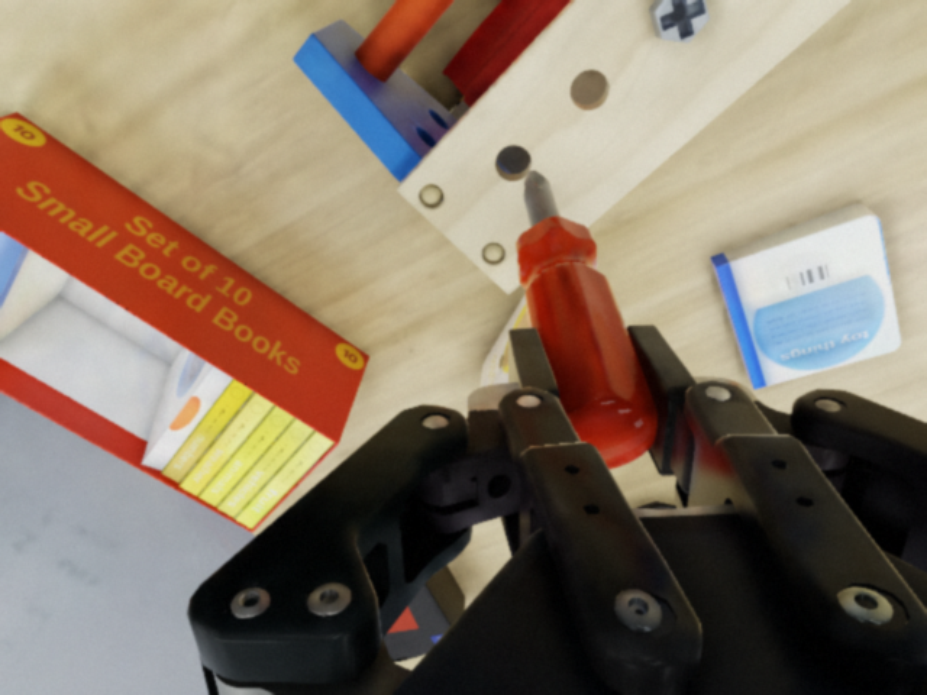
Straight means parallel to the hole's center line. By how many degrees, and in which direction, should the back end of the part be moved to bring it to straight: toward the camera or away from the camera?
9°, toward the camera
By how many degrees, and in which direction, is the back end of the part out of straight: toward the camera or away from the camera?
9°, away from the camera
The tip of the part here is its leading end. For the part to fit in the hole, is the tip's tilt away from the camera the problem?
No
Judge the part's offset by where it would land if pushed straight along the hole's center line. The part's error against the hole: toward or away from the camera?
Toward
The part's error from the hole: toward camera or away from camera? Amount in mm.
Toward camera, 4 mm.
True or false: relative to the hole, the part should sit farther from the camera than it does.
True
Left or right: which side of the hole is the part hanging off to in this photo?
right
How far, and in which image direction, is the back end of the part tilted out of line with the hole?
6° to the right
